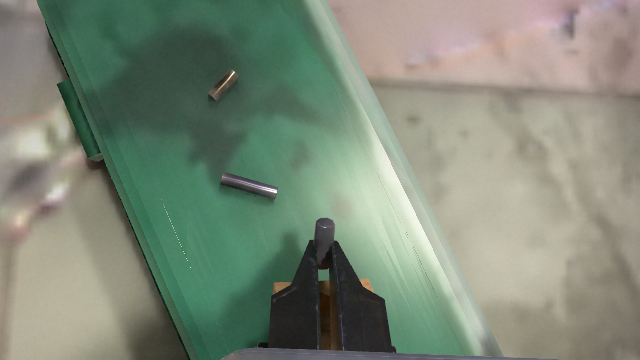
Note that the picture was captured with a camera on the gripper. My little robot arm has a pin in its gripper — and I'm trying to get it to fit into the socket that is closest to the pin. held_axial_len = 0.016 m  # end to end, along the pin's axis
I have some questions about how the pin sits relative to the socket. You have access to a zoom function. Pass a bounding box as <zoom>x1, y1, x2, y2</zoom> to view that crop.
<zoom>220, 170, 400, 350</zoom>
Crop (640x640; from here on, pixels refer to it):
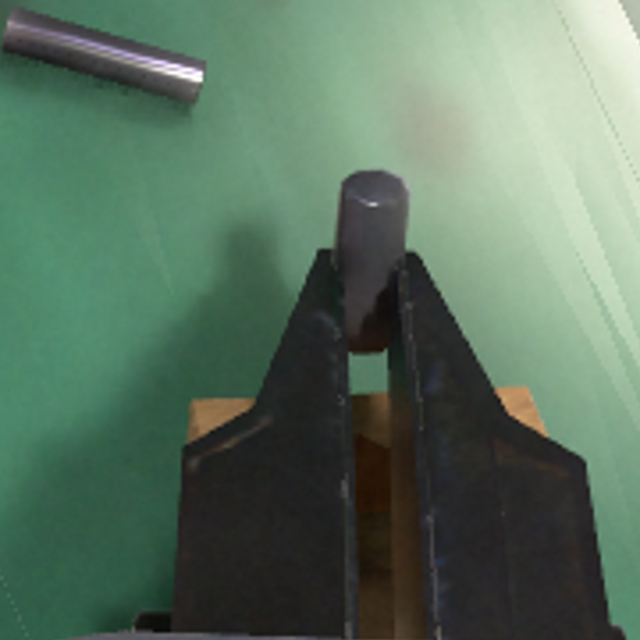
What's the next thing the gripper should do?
Tilt the pin's back end 5 degrees to the far side, pivoting on its leading end. Shift the pin 8.2 mm to the near side. Then guide it straight in.
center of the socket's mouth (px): (344, 474)
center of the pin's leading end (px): (360, 335)
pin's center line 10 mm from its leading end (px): (370, 240)
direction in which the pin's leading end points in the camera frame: [-0.08, 0.84, 0.53]
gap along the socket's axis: 8.3 mm
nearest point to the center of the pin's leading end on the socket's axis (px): (352, 391)
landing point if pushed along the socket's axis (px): (352, 415)
